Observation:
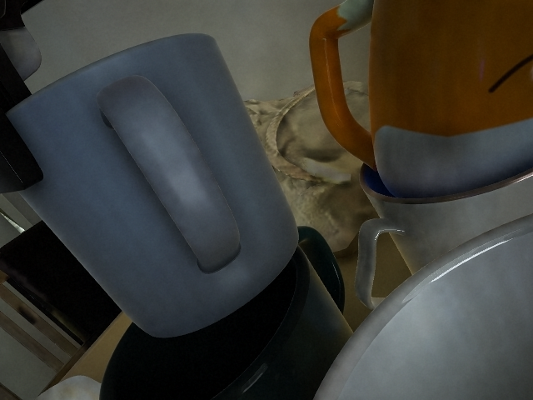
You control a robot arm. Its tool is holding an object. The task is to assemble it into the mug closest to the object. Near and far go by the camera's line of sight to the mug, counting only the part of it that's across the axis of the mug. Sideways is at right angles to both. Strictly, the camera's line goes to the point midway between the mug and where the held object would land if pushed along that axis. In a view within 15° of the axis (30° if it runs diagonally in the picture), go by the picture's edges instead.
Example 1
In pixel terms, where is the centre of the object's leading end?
(222, 271)
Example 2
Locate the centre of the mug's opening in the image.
(201, 310)
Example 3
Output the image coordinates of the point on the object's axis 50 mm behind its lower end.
(161, 173)
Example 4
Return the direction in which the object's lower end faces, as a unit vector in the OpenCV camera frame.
[0.46, 0.85, 0.26]
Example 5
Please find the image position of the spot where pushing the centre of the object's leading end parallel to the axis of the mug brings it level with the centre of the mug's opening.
(227, 277)
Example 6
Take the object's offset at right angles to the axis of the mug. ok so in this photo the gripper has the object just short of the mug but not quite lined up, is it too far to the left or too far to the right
too far to the right
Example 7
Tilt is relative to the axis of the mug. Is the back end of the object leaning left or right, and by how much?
Right, 5°
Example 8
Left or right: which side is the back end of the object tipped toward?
Right
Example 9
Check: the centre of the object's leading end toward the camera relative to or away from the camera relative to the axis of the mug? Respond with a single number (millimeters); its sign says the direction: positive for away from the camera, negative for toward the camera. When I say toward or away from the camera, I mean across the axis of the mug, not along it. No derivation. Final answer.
6.8
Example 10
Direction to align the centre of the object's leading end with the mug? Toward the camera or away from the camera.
Toward
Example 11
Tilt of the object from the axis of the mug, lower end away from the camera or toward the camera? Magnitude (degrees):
Toward, 4°
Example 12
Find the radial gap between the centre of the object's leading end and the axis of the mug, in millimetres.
18.2 mm
